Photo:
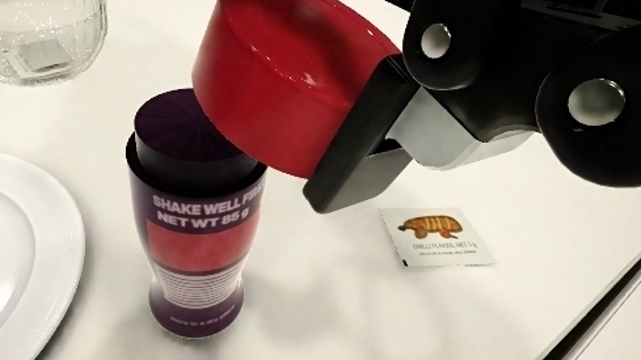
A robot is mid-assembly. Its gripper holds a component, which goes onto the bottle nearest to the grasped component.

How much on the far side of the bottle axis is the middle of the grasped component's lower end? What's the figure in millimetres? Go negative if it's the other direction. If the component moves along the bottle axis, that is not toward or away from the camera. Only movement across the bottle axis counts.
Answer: -23.7
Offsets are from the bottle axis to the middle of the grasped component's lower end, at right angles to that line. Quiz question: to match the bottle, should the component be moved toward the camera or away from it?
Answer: Away from it
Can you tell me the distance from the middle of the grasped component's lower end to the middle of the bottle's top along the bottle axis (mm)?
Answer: 23.9 mm
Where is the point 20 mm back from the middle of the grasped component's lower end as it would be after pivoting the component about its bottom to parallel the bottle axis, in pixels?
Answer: x=301, y=25
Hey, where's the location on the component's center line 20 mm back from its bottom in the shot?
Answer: x=328, y=35
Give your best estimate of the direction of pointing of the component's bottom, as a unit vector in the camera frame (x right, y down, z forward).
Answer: [-0.39, 0.61, 0.69]
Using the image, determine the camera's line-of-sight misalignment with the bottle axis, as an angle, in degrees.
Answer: 55°
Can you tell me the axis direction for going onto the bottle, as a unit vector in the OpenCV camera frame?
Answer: [-0.11, 0.73, 0.68]
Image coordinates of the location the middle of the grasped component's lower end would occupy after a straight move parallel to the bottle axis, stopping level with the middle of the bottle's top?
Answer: x=273, y=175
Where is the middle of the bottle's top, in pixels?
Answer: x=200, y=120
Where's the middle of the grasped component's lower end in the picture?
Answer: x=286, y=104
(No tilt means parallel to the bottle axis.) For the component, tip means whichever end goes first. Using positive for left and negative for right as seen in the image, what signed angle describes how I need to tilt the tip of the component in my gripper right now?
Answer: -17°
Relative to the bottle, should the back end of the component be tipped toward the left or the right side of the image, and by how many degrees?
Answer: Toward the left side, 17 degrees
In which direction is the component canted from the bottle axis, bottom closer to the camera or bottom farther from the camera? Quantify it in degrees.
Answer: farther, 5°
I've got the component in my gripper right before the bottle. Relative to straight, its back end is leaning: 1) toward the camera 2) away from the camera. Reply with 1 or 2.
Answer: 1
